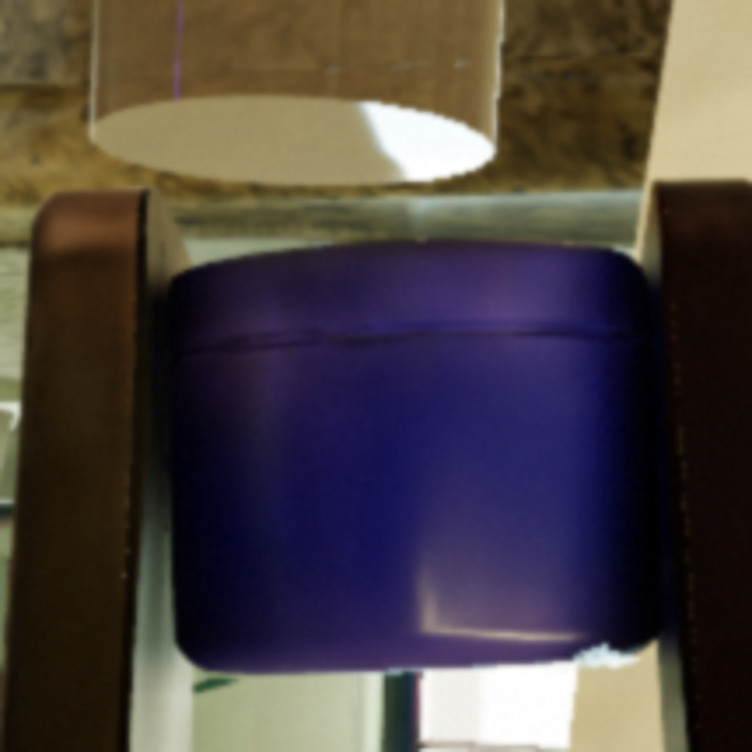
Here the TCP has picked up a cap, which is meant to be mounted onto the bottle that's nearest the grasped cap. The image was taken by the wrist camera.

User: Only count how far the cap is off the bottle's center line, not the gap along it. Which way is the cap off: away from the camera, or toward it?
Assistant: away

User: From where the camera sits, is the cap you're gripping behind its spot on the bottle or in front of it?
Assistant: Behind

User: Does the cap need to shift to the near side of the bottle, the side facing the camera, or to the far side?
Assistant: near

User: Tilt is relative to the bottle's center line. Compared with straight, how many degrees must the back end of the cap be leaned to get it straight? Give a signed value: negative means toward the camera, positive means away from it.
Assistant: -2°

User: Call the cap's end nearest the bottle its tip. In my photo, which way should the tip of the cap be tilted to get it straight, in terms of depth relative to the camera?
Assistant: Away from the camera

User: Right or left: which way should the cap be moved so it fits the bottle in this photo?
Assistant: left

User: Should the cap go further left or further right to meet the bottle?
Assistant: left

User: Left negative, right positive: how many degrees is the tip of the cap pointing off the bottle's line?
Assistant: -4°

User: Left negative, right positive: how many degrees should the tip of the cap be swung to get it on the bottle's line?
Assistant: 4°
